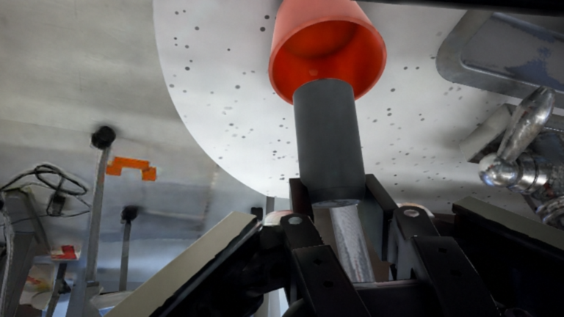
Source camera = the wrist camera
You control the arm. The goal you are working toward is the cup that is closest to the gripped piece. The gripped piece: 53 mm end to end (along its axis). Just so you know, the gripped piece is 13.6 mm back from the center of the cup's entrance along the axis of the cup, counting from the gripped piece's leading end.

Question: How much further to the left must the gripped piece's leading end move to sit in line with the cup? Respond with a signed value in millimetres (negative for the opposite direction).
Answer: -4.5

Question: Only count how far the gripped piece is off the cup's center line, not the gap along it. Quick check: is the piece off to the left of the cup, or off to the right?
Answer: It's off to the left.

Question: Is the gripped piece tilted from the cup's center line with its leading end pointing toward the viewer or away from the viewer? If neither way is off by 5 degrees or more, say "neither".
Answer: Toward

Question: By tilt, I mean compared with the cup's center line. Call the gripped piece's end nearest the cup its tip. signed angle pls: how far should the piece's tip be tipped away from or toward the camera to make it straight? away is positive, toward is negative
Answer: +19°

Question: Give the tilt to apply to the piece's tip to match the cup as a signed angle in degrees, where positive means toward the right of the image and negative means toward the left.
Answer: -5°

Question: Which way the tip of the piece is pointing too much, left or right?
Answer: It points too much to the right.

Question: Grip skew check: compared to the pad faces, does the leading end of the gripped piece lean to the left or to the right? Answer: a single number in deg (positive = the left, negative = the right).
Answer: 0

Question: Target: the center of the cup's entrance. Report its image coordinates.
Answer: [327, 69]

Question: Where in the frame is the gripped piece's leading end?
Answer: [322, 90]

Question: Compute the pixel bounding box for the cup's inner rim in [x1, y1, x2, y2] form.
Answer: [272, 20, 382, 108]

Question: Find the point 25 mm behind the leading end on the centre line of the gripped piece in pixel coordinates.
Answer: [328, 141]

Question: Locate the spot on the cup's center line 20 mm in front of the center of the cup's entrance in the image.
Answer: [334, 98]

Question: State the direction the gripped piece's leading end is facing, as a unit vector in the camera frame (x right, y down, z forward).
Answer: [-0.07, -0.96, 0.28]

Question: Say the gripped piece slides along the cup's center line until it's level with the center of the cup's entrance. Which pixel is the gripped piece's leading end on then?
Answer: [318, 70]

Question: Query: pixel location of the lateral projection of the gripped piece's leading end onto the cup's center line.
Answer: [332, 89]

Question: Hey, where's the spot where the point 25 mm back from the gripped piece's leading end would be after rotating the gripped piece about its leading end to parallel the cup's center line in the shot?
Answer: [330, 131]

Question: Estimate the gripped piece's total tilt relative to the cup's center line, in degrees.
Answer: 20
